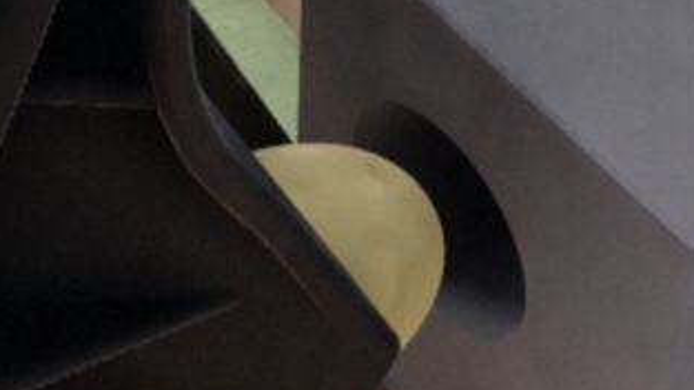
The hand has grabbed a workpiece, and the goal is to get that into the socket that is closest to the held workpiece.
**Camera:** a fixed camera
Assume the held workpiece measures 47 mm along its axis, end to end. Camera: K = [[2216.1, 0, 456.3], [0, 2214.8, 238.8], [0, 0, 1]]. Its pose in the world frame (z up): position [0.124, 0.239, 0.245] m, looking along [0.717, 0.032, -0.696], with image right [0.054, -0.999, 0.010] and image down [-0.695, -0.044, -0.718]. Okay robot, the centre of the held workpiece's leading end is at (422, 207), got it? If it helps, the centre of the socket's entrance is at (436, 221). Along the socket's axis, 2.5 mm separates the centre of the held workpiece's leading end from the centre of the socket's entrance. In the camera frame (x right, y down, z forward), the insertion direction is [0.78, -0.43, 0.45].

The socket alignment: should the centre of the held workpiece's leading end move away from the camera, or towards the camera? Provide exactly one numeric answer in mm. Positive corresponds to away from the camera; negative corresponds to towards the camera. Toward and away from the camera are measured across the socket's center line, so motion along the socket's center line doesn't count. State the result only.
+3

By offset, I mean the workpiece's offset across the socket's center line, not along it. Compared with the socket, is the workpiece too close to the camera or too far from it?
Too close

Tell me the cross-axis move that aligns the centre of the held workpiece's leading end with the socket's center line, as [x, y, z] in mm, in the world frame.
[0.1, 0.1, -4.0]

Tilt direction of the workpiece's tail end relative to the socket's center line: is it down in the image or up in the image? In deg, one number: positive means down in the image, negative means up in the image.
-1

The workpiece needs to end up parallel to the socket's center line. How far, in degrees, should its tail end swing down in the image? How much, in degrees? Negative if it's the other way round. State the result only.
+1

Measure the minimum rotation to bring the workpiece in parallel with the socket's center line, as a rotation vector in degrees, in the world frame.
[-2, -2, -1]

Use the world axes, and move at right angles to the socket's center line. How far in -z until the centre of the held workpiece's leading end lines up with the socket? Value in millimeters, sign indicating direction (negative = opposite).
+4
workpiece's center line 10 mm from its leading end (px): (359, 239)
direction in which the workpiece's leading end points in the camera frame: [0.77, -0.40, 0.49]

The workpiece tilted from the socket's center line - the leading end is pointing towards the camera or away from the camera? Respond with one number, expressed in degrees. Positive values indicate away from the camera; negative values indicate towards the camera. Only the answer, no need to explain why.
+3
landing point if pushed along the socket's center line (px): (437, 199)
